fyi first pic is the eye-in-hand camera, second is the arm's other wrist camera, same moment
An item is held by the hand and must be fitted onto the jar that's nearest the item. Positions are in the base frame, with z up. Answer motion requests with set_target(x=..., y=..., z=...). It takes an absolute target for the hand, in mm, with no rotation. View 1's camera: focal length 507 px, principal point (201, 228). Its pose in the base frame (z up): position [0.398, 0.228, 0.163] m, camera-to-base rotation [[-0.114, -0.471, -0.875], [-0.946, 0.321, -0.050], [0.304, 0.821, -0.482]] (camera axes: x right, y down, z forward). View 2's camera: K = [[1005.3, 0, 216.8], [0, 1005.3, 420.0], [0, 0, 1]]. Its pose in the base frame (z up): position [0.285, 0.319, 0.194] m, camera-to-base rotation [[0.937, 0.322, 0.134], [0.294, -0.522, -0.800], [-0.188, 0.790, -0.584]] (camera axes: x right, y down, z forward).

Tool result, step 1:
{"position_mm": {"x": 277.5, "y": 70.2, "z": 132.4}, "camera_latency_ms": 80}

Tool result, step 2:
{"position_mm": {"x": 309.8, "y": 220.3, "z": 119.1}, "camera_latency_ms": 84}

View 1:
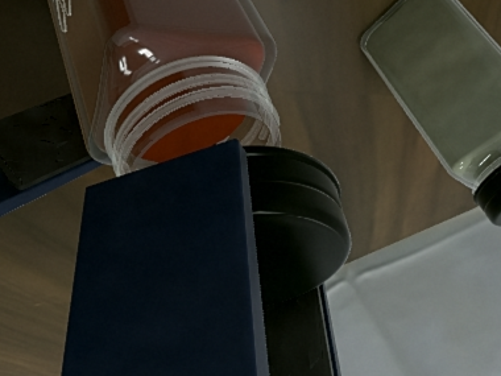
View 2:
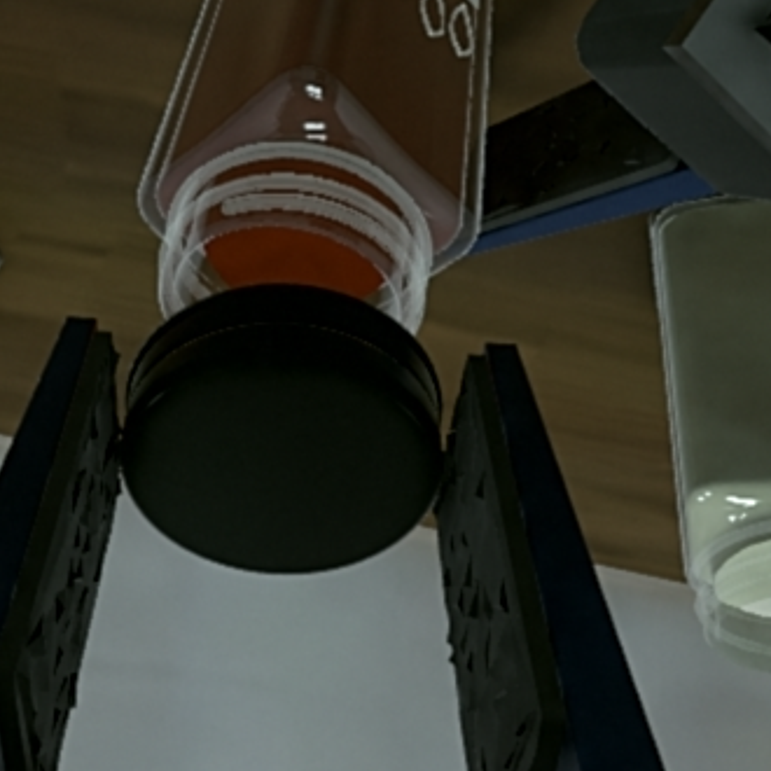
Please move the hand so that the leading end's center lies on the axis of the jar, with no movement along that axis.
set_target(x=307.1, y=222.0, z=119.1)
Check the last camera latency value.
84 ms
